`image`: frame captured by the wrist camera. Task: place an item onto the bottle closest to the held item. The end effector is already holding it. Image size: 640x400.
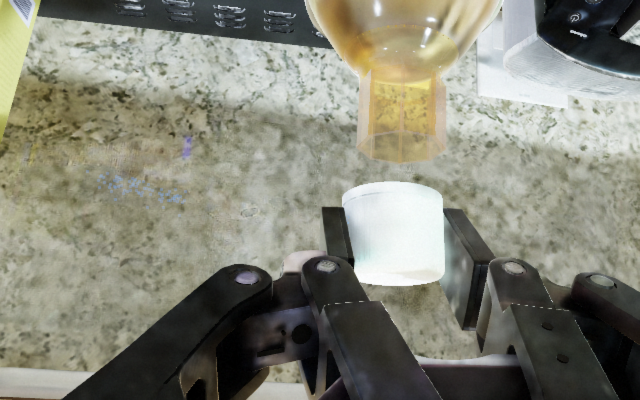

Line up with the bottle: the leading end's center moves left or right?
right

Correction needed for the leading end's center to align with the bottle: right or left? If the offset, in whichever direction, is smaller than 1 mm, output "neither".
right

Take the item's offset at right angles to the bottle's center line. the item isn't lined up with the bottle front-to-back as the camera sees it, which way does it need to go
forward, toward the camera

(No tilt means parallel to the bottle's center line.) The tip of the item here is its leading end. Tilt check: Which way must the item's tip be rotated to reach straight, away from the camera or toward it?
The tip must be rotated 4° toward the camera.

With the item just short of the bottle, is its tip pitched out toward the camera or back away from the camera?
Back away from the camera
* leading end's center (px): (391, 199)
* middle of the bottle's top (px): (400, 148)
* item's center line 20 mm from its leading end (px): (390, 260)
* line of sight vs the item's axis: 69°
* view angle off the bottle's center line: 67°
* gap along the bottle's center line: 12.6 mm
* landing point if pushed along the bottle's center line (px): (392, 163)
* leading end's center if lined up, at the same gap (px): (399, 187)
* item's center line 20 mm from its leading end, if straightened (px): (390, 261)
